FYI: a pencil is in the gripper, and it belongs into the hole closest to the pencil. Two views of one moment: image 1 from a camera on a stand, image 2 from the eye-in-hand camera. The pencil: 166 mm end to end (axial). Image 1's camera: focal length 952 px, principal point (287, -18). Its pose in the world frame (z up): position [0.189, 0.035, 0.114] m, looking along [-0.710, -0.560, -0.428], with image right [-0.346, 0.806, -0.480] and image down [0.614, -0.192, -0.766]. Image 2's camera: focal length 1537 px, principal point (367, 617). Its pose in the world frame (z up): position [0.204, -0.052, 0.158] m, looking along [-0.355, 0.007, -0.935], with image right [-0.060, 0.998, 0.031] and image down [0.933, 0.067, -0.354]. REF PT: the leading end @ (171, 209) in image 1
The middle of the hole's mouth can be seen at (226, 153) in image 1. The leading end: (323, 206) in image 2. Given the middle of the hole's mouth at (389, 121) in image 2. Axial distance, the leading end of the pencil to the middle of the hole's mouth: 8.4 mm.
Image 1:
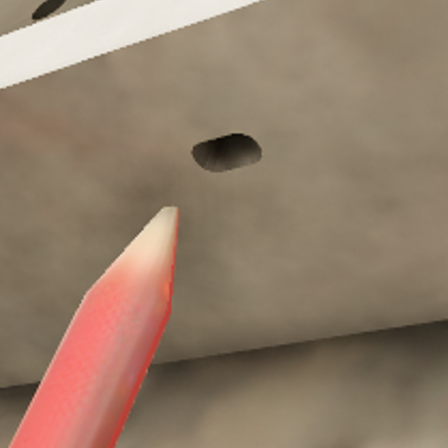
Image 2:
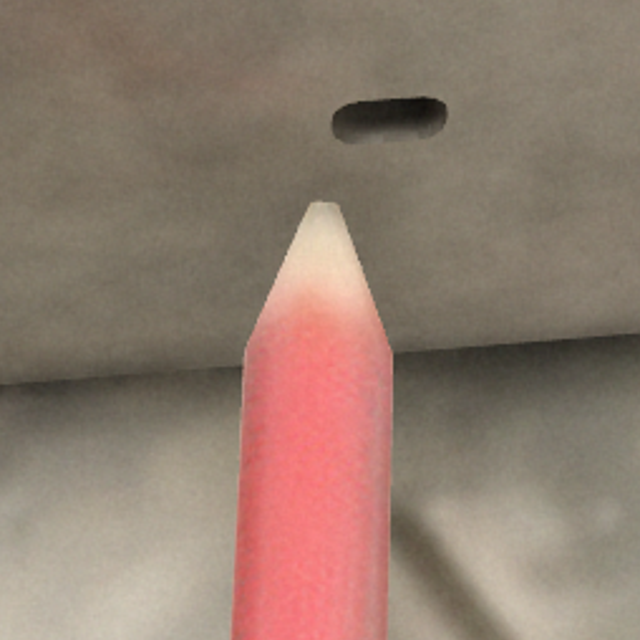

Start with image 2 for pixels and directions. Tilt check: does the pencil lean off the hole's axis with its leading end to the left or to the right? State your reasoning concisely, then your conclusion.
Leading end at (323, 206)
30 mm back along its center line: (313, 519)
If it were straight, that would be at (360, 511)
The difference has a component of 48.1 px to the left
At about 12.02 px/mm, that's 48.1 / 12.02 = 4.0 mm
Its tail end leans asin(4.0 / 30) = 8° that way, so its leading end points to the right
Answer: right
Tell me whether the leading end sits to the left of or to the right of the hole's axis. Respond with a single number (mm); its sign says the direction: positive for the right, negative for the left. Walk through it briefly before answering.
Leading end at (323, 206), hole at (389, 121)
Gap along the axis ≈ 8.4 mm
Pushed straight in, it lands at (314, 128)
Its miss has a component of 75.3 px to the left
Scale that way ≈ 10.94 px/mm
Offset = 75.3 / 10.94 = 6.9 mm
Answer: -6.9
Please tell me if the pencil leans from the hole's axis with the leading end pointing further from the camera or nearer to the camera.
nearer
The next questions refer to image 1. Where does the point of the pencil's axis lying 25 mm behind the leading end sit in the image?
(91, 380)
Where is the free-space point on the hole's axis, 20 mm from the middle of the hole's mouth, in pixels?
(185, 268)
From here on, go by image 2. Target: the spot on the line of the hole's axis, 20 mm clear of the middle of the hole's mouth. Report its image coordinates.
(416, 310)
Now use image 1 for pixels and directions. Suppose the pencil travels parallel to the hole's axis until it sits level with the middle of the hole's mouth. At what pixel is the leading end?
(188, 165)
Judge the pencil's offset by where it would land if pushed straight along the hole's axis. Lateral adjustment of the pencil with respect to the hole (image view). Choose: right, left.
Right
